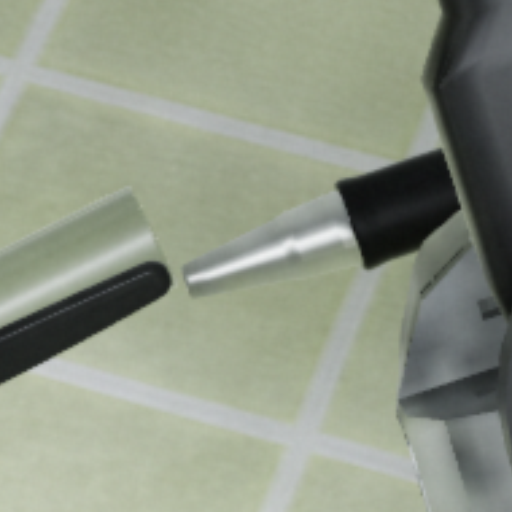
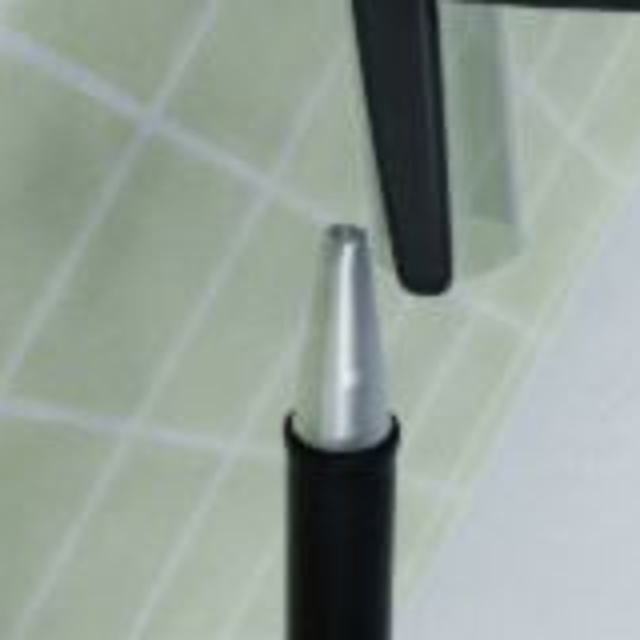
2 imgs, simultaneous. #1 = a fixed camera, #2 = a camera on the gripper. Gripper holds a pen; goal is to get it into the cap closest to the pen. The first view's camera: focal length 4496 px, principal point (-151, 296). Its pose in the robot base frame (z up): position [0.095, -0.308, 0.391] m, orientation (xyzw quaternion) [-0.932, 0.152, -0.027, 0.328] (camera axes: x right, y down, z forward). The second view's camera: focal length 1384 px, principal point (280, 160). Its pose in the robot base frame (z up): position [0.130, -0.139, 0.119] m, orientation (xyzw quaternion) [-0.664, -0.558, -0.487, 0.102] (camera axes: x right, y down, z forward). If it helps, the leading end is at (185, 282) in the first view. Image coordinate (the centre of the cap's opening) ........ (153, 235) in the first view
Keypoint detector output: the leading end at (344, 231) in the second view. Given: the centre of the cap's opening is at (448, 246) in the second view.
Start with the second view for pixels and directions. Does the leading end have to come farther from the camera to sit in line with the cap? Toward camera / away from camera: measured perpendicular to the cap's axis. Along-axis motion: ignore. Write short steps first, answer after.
The second view: leading end at (344, 231), cap at (448, 246)
The first view: leading end at (185, 282), cap at (153, 235)
Let g be the gap along the axis, d the offset away from the second view's camera, and s the offset to the right in the second view
s ≈ -6.6 mm
In the second view it looks -1.6 mm out along the axis: 0.9 g - 0.43 d - 0.02 s = -1.6
In the first view it looks 0.7 mm out along the axis: 1.0 g + 0.02 d - 0.01 s = 0.7
Solving: g = 0.5 mm, d = 5.1 mm
So: no
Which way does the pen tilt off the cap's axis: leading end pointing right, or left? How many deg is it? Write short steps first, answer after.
Leading end at (344, 231)
30 mm back along its center line: (338, 589)
If it were straight, that would be at (391, 590)
The difference has a component of 52.6 px left
At about 13.18 px/mm, that's 52.6 / 13.18 = 4.0 mm
Its back end leans asin(4.0 / 30) = 8° that way, so its leading end points right
So: 8 degrees right
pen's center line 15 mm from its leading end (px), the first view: (345, 228)
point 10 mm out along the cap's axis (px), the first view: (256, 185)
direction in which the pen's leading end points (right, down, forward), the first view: [-0.95, 0.32, 0.05]
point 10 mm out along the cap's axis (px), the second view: (462, 381)
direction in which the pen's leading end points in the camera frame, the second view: [0.00, -0.93, -0.38]
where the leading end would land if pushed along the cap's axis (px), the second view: (343, 224)
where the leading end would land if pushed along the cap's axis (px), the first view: (180, 285)
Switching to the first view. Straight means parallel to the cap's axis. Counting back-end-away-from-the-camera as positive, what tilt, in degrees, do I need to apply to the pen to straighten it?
-3 degrees
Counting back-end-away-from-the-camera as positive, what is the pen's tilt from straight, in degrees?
3 degrees
